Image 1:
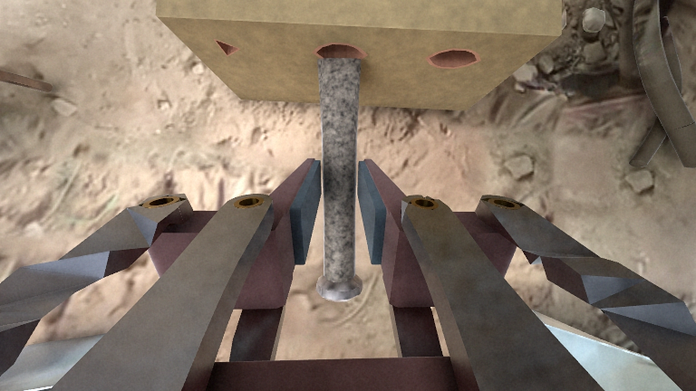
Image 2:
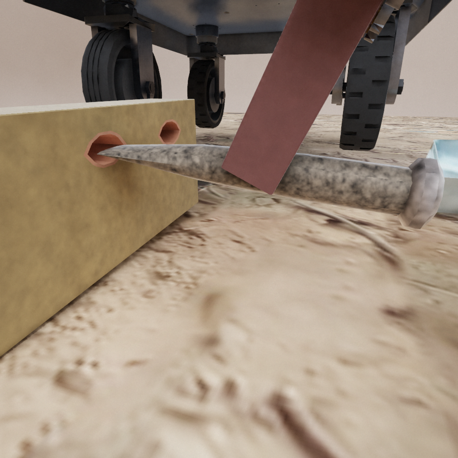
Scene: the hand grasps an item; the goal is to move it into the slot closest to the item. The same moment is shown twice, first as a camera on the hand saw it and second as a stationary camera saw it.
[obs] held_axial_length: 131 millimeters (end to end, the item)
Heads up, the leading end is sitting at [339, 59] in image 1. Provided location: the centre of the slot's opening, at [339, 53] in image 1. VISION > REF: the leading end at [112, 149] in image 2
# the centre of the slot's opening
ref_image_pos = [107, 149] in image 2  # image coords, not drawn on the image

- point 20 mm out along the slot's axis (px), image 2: [147, 151]
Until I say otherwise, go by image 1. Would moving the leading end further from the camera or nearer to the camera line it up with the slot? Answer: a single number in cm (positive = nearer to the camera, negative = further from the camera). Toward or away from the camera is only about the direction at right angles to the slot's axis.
-0.01
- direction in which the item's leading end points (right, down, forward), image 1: [0.00, -1.00, -0.04]
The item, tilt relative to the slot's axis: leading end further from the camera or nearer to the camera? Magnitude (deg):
nearer, 5°
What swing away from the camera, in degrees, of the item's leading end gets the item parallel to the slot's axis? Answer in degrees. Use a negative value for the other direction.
5
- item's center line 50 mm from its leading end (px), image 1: [339, 151]
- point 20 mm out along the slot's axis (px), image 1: [337, 89]
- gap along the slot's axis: 0.31 cm
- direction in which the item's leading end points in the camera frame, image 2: [-0.96, -0.18, 0.20]
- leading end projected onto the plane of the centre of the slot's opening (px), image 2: [106, 149]
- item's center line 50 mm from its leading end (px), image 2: [221, 165]
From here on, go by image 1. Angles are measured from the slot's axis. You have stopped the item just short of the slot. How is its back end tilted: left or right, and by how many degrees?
Right, 3°
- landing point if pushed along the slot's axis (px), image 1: [339, 53]
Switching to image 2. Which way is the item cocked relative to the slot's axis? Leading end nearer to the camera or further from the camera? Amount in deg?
nearer, 4°
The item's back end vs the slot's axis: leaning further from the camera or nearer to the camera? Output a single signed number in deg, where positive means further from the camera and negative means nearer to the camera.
4
